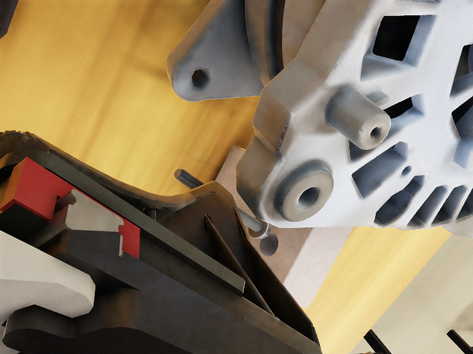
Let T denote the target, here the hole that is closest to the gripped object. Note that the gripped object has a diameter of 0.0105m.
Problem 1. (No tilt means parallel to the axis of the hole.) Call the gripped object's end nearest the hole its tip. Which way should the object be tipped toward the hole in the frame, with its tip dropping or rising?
rising
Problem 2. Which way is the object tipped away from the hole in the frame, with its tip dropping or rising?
dropping
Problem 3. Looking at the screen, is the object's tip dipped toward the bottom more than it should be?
Yes
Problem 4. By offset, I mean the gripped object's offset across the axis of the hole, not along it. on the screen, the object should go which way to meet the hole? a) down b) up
a
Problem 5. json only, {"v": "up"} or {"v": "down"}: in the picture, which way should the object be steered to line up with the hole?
{"v": "down"}
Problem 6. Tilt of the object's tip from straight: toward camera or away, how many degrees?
Away, 4°
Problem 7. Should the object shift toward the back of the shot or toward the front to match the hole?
Toward the back
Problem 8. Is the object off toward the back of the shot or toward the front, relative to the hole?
Toward the front
